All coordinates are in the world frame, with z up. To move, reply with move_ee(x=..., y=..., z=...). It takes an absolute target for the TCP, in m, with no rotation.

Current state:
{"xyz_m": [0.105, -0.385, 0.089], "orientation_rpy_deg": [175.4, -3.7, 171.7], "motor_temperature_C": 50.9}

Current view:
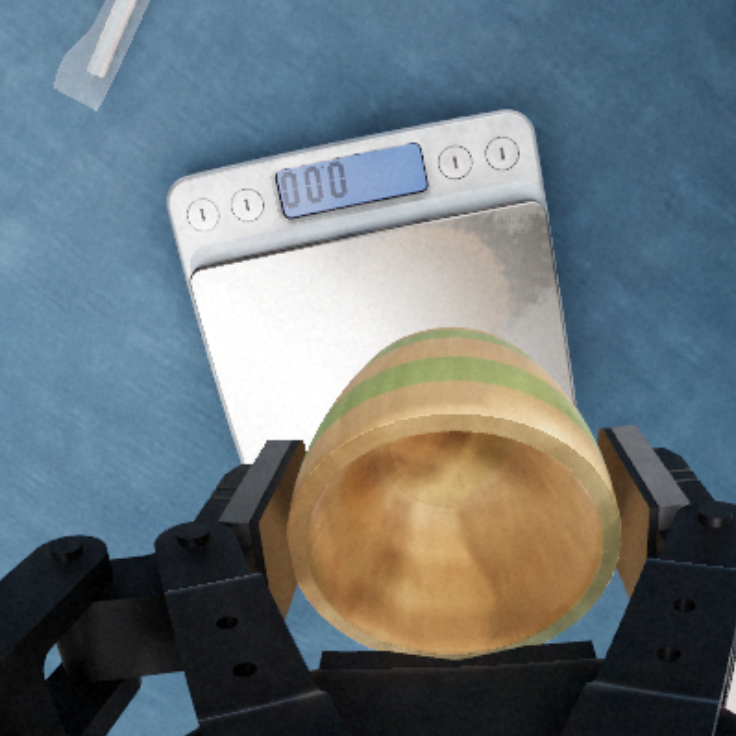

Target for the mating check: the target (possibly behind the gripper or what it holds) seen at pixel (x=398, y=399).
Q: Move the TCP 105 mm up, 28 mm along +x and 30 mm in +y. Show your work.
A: Now at [0.105, -0.385, 0.089]
Move by [0.028, 0.030, 0.105]
x: 0.105 + 0.028 = 0.133
y: -0.385 + 0.030 = -0.355
z: 0.089 + 0.105 = 0.194
=> move_ee(x=0.133, y=-0.355, z=0.194)
